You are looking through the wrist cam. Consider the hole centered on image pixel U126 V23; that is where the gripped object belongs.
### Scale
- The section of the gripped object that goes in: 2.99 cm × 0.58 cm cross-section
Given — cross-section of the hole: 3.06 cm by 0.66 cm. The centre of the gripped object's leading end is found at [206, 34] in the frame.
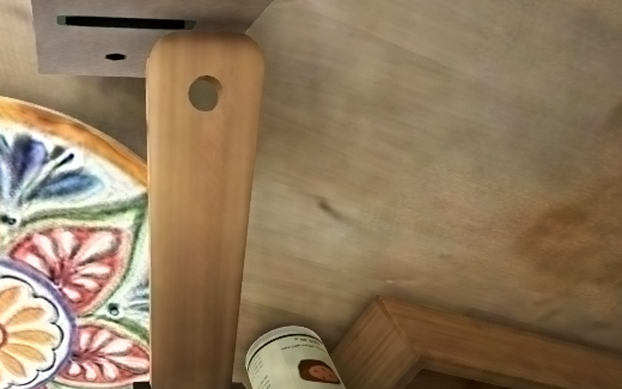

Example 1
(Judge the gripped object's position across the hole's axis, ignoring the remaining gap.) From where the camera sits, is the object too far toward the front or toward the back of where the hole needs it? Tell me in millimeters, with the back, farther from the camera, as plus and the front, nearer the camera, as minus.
+2.7 mm

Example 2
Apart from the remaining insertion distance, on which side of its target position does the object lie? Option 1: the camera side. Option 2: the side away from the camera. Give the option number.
2

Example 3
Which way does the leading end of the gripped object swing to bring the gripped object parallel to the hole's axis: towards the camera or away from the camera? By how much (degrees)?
Away, 3 degrees

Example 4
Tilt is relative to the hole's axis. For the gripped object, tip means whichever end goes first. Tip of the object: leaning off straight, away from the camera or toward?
Toward

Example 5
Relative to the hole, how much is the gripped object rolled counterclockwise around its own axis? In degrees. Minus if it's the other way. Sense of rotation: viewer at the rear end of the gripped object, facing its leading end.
+1
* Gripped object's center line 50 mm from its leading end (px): [194, 236]
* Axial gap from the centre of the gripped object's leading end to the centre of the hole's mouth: 2.1 mm
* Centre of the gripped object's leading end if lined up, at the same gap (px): [125, 32]
